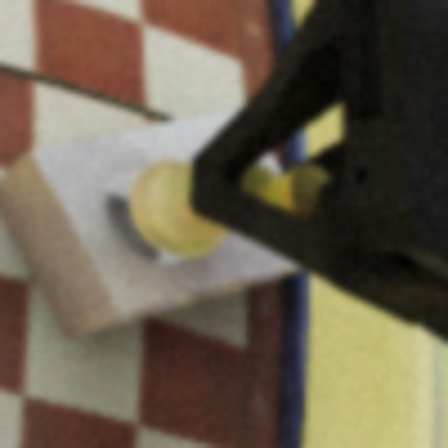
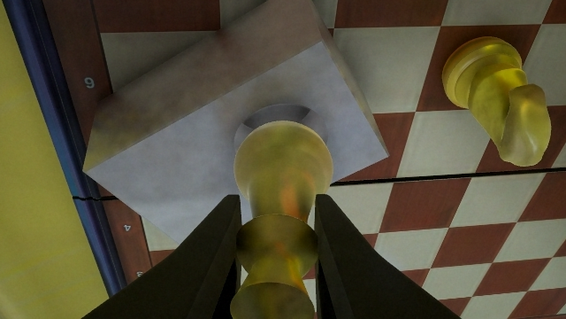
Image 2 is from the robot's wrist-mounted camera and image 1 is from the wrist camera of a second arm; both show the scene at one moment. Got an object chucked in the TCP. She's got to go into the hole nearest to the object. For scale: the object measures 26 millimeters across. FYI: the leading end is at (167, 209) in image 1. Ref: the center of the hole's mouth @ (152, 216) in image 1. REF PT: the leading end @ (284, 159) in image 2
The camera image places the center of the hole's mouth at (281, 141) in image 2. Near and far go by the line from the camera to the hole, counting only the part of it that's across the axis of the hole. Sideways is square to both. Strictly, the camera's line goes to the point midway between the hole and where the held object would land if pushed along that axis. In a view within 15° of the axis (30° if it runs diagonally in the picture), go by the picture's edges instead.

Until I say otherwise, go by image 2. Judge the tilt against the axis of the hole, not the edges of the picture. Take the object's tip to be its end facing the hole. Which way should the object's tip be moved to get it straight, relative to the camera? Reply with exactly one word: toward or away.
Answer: toward
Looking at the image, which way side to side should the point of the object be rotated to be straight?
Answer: Left
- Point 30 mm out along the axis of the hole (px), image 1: (213, 182)
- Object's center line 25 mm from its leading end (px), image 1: (235, 202)
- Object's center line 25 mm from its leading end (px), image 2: (279, 220)
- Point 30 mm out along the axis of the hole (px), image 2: (297, 224)
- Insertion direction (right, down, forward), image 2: [-0.13, -0.69, 0.71]
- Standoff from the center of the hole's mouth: 7.6 mm
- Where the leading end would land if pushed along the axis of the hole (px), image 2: (280, 140)
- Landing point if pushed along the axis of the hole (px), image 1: (153, 217)
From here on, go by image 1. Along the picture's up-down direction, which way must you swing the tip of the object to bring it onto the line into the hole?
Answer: Downward
